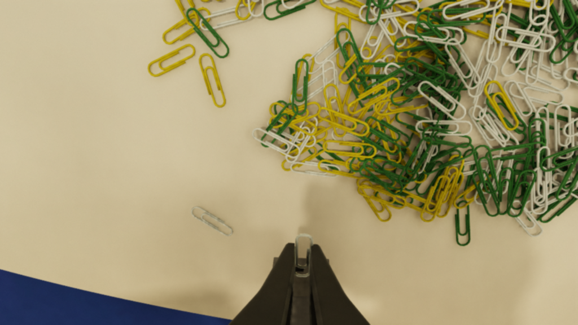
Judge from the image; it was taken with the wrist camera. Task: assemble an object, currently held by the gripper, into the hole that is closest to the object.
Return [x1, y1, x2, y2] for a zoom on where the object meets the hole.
[250, 215, 360, 325]
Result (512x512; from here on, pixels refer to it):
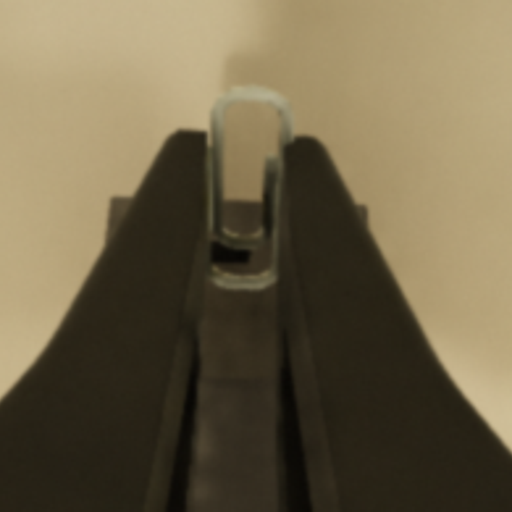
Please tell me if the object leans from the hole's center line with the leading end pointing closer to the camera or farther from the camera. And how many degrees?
5.6 deg farther
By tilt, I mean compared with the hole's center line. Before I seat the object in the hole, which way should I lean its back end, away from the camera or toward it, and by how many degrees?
Away from the camera, by 5.6 degrees.
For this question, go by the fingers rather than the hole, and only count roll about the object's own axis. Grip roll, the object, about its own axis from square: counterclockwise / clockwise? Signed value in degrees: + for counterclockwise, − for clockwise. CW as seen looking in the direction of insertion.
-1.4
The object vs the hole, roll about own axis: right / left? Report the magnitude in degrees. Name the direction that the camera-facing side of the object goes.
2.2 deg left
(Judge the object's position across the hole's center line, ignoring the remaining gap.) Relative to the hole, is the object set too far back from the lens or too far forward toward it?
Too far forward toward the lens, 6.4 mm.
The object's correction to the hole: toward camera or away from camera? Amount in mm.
Away from camera, 6.4 mm.
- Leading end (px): (240, 287)
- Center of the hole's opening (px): (203, 251)
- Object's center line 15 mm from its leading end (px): (243, 193)
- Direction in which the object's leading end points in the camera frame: [0.01, 0.81, 0.59]
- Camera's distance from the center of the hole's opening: 13.1 cm
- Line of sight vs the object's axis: 30.2 deg
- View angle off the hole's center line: 37.2 deg
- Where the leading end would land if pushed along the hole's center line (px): (240, 309)
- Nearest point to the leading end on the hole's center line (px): (203, 229)
